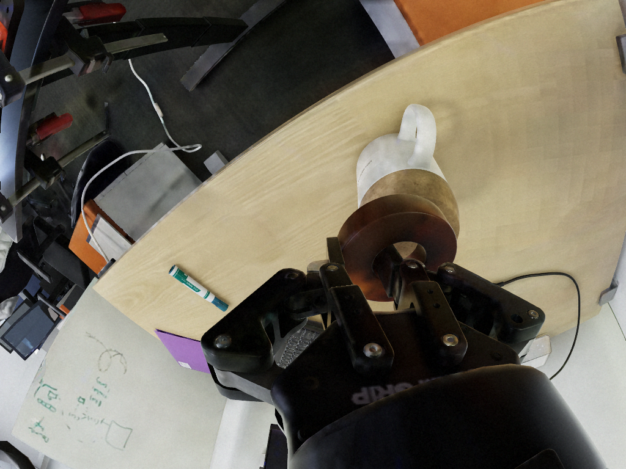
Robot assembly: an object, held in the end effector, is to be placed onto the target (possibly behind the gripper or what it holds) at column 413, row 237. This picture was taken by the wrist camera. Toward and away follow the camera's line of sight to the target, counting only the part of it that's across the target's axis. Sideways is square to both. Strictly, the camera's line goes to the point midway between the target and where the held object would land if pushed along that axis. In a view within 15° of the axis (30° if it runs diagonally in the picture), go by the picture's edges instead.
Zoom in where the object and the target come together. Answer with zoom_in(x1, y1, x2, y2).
zoom_in(220, 110, 520, 410)
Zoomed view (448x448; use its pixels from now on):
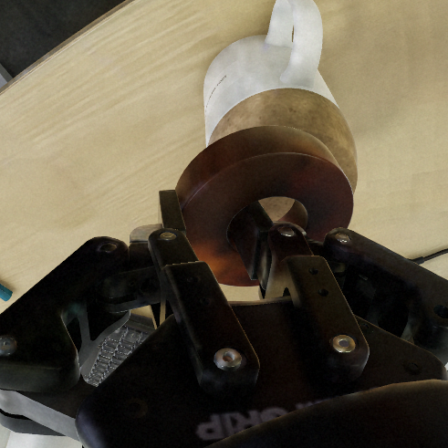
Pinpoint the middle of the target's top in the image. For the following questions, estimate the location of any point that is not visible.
(289, 190)
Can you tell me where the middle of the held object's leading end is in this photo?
(258, 199)
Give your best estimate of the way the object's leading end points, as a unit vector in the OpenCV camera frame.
[-0.01, -0.63, 0.78]
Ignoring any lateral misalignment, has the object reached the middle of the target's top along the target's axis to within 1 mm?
no
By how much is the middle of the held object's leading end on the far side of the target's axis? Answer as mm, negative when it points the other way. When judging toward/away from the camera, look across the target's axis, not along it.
-24
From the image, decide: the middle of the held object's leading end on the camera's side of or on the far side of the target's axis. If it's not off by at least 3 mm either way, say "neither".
camera's side
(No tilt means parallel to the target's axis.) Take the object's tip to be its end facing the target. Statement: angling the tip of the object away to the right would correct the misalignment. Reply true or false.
true
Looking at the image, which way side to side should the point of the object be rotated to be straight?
Right
